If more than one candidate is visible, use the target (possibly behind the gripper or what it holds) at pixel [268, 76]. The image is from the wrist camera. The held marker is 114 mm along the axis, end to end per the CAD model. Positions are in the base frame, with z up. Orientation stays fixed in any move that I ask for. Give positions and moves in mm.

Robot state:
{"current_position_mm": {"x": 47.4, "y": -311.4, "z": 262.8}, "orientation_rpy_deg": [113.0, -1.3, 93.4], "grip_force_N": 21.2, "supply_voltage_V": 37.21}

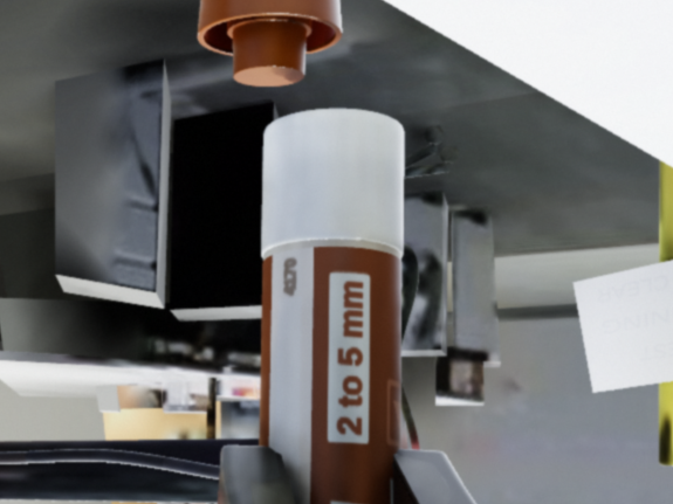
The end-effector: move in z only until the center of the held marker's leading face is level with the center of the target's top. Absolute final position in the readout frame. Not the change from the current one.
{"x": 47.4, "y": -311.4, "z": 255.4}

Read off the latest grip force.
21.2 N
